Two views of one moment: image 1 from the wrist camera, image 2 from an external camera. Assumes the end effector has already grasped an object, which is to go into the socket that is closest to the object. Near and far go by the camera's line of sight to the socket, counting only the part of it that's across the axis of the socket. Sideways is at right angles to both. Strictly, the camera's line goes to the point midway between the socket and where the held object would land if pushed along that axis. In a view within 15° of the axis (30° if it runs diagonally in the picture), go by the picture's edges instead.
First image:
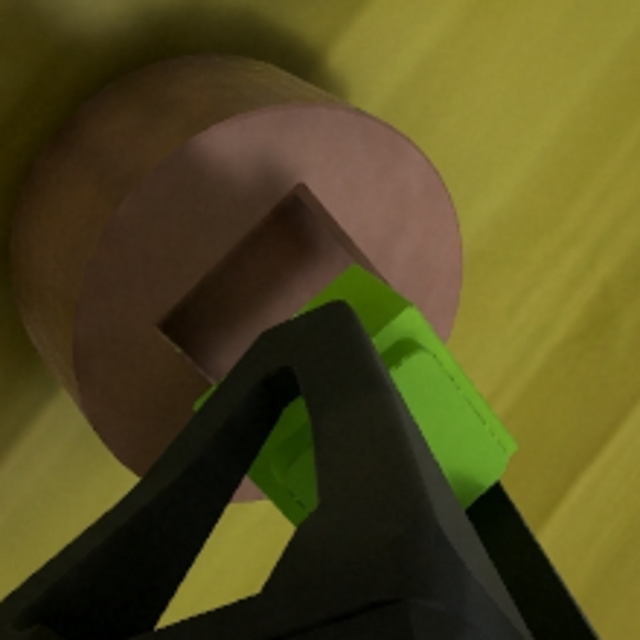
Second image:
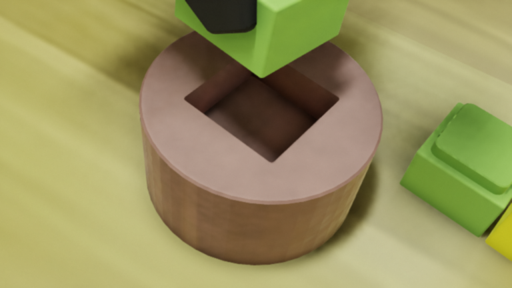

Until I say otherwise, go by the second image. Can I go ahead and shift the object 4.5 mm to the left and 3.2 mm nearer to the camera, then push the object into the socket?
Not yet. That move goes the wrong way. Swing the object's back end 3° to the left and 6° nearer to the camera, pivoting on its leading end. Roll it 4° anticlockwise, as seen from its back end. Shift the object 4.5 mm to the right and 3.2 mm nearer to the camera. Then push it straight in.
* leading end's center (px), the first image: (332,401)
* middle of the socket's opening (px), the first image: (286,314)
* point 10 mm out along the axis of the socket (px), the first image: (313,338)
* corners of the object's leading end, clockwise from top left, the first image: (190,405), (355,260), (458,398), (311,534)
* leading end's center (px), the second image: (257,25)
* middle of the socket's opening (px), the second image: (263,98)
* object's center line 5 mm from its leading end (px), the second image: (261,9)
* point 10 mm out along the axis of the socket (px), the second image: (267,74)
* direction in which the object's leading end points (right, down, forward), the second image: [-0.16, 0.68, 0.71]
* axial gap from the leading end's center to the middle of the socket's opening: 24.6 mm
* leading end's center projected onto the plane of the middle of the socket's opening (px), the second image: (249,88)
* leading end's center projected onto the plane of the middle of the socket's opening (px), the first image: (262,337)
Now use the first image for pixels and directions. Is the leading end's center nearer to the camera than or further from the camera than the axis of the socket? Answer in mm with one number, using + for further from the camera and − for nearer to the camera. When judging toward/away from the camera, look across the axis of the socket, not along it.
-0.5
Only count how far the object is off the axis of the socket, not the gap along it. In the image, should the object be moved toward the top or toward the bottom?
Top
